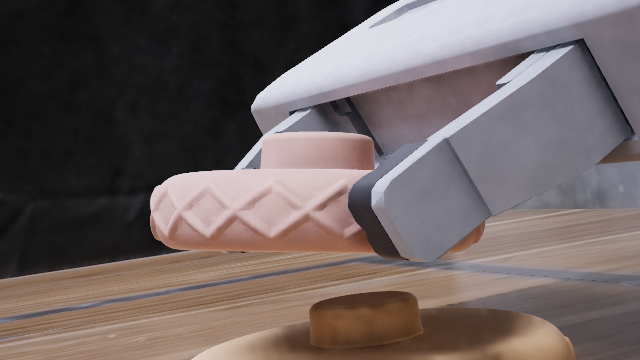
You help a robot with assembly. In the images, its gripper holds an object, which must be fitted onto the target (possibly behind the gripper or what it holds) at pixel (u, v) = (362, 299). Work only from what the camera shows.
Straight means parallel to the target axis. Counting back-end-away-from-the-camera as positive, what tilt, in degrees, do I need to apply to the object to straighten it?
-5 degrees

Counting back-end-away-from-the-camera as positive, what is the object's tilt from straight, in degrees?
5 degrees

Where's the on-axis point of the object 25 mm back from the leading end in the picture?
[318, 142]

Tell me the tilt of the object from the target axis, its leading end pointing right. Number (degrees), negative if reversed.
-7

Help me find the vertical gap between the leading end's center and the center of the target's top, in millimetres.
13.4 mm

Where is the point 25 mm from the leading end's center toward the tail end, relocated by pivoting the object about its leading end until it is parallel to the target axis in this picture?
[304, 142]

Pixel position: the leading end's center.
[316, 250]

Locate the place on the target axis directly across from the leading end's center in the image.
[355, 243]

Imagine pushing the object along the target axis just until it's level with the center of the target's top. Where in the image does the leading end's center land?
[323, 308]

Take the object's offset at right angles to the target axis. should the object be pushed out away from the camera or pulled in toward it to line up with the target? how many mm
pushed out away from the camera, 7.1 mm

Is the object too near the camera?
Yes
